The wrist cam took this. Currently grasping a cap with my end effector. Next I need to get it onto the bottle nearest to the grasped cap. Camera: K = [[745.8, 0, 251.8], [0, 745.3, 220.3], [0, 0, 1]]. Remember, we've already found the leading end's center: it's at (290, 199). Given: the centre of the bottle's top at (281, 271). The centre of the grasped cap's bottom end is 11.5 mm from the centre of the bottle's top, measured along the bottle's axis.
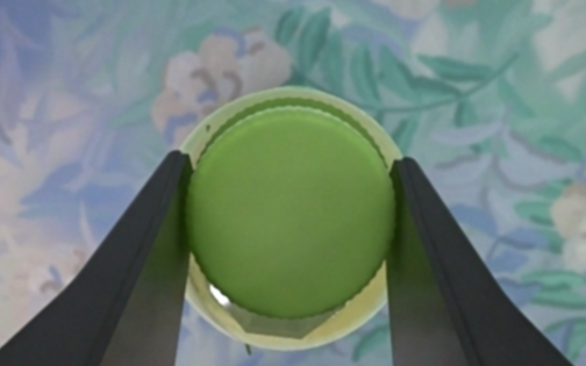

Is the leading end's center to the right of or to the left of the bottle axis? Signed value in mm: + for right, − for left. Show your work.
Leading end at (290, 199), bottle at (281, 271)
Gap along the axis ≈ 11.5 mm
Pushed straight on, it lands at (291, 190)
Its miss has a component of 9.0 px right
Scale that way ≈ 5.55 px/mm
Offset = 9.0 / 5.55 = 1.6 mm
So: +1.6

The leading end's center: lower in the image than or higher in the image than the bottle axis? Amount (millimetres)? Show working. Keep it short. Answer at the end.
Leading end at (290, 199), bottle at (281, 271)
Gap along the axis ≈ 11.5 mm
Pushed straight on, it lands at (291, 190)
Its miss has a component of 81.0 px toward the top of the picture
Scale that way ≈ 5.45 px/mm
Offset = 81.0 / 5.45 = 14.9 mm
So: Higher, 14.9 mm

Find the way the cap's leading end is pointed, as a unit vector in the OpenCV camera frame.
[0.05, -0.18, 0.98]

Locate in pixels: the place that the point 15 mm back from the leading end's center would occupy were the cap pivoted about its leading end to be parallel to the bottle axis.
(288, 214)
